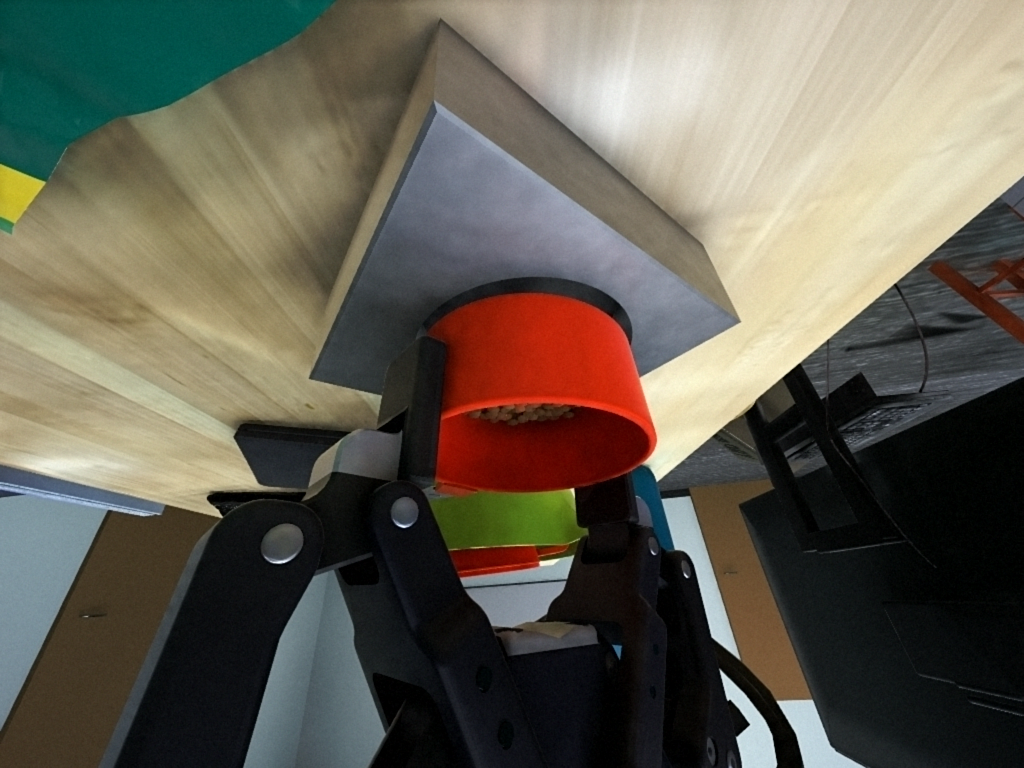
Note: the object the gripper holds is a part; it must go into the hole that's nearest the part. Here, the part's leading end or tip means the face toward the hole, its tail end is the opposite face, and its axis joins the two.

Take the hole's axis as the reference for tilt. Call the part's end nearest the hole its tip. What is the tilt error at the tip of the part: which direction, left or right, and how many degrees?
Right, 3°
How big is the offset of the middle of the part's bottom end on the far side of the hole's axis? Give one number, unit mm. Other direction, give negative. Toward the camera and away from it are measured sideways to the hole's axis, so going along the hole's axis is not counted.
-4.6
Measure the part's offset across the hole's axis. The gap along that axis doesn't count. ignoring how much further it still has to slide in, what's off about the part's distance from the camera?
it's too close
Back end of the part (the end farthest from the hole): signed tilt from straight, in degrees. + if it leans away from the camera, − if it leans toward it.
-2°
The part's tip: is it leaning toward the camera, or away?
away
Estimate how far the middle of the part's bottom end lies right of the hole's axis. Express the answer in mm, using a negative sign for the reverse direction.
-0.6
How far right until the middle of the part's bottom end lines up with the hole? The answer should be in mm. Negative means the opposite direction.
0.6
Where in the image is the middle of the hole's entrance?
(523, 357)
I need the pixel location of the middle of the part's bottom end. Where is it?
(523, 367)
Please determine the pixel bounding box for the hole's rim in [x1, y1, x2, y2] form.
[415, 276, 631, 404]
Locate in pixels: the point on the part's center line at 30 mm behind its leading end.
(527, 448)
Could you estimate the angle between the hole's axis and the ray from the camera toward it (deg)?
56°
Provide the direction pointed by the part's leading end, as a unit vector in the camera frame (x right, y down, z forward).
[-0.02, -0.85, 0.53]
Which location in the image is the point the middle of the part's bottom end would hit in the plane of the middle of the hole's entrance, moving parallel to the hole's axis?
(521, 350)
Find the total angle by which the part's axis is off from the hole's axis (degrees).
3°
